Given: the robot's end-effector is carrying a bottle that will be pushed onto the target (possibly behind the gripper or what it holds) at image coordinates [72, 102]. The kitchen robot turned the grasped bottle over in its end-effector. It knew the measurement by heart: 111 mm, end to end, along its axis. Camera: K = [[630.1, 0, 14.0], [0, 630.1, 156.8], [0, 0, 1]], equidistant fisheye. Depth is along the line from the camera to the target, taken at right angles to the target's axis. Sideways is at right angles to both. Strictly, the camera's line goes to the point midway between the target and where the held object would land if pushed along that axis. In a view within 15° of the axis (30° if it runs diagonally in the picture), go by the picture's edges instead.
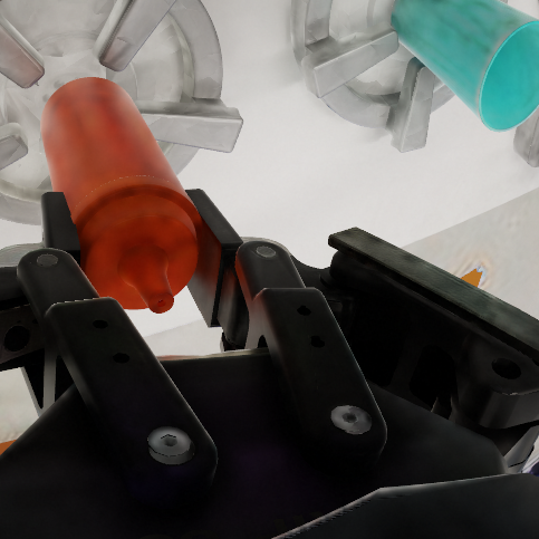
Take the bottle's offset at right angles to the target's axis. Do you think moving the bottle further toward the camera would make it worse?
Yes
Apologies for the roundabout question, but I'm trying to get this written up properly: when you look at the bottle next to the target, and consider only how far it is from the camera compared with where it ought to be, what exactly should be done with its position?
Move it farther from the camera
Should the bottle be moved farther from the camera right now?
Yes
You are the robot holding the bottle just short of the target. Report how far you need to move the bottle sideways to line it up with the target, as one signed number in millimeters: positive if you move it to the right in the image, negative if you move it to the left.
-2.9 mm
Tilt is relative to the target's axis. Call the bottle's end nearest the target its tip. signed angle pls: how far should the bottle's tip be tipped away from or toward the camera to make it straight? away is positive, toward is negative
-13°
